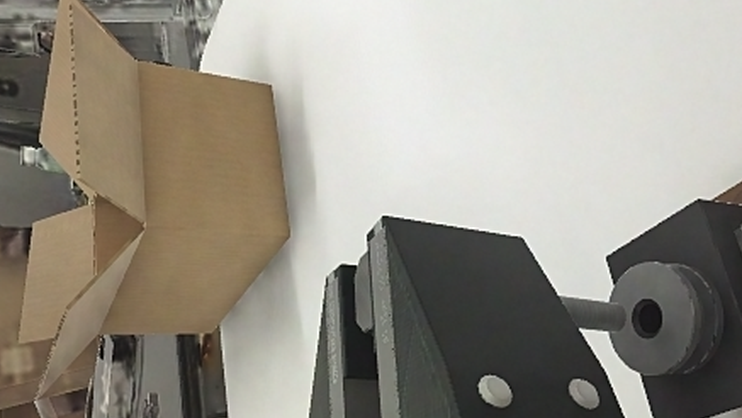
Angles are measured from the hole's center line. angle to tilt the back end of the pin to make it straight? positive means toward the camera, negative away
+4°

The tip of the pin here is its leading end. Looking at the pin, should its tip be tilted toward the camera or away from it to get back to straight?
away

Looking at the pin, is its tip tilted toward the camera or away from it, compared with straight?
toward

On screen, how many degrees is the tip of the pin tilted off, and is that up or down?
5°, down

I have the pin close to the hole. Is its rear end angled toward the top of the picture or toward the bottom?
Top
